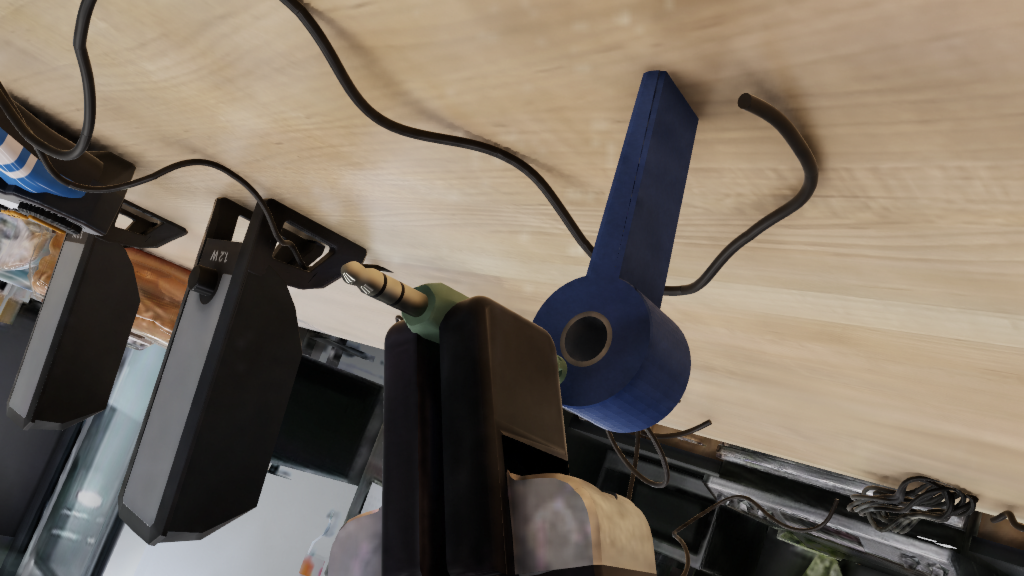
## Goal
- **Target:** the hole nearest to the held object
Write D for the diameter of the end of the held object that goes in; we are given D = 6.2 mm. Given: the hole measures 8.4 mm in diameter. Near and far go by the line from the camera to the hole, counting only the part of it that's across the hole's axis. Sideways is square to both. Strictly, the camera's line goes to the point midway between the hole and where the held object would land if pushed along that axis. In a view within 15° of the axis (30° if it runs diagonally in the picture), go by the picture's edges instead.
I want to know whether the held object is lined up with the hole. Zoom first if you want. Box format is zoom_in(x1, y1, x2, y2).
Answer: zoom_in(480, 320, 660, 500)
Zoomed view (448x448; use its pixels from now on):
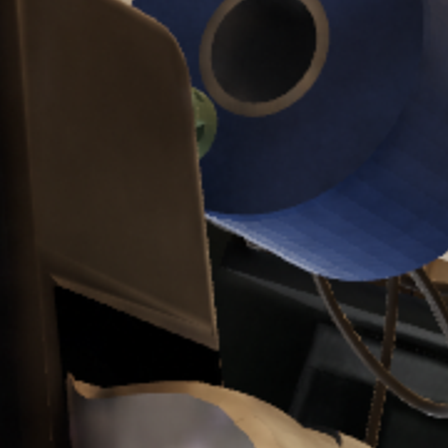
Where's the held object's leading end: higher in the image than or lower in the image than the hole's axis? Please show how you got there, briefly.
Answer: Leading end at (182, 128), hole at (263, 46)
Gap along the axis ≈ 3.2 mm
Pushed straight in, it lands at (204, 141)
Its miss has a component of 111.5 px toward the bottom of the picture
Scale that way ≈ 14.23 px/mm
Offset = 111.5 / 14.23 = 7.8 mm
Answer: Lower
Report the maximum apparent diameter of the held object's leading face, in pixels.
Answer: 82 px
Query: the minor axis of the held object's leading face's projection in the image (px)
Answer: 68 px
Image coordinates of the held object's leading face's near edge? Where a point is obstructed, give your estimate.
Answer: (211, 147)
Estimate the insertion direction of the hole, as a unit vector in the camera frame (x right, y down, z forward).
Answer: [0.53, 0.37, 0.77]
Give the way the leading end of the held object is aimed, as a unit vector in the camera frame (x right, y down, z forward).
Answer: [0.55, 0.33, 0.77]
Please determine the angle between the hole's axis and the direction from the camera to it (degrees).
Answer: 34°
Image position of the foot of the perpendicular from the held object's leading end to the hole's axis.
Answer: (242, 31)
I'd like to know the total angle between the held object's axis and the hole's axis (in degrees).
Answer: 3°
